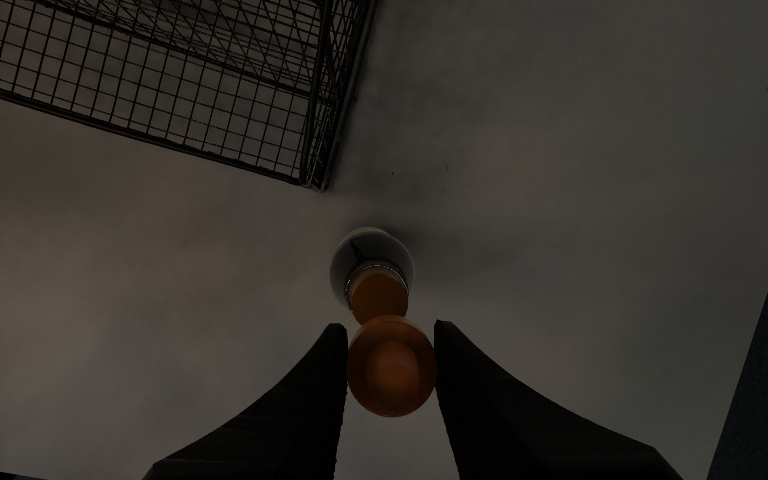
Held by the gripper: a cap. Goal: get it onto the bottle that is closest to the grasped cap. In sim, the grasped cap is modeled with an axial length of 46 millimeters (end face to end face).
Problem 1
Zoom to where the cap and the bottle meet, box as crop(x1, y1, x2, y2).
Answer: crop(260, 190, 550, 480)
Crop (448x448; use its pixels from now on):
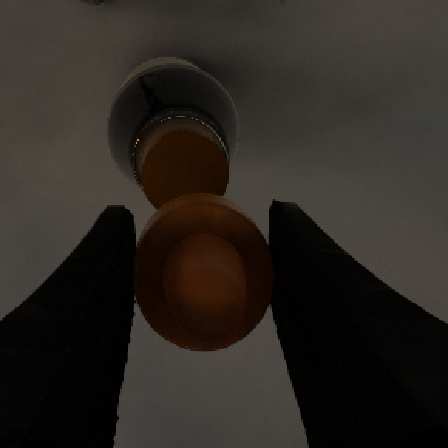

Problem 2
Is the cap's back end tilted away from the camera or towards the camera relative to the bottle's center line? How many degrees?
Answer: 15° towards

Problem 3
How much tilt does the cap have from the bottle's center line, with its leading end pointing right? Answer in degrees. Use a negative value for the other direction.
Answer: 0

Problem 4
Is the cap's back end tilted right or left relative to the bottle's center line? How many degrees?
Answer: 0°

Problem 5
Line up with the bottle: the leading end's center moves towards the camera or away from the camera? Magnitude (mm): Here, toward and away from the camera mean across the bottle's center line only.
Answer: 14 mm towards

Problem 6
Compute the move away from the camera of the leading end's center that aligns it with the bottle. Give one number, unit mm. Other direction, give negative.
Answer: -14
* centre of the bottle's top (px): (185, 175)
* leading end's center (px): (200, 258)
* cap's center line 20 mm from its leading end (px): (203, 276)
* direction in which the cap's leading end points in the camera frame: [-0.02, 0.16, 0.99]
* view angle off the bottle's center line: 16°
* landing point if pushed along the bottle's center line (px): (192, 223)
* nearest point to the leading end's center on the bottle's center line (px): (192, 201)
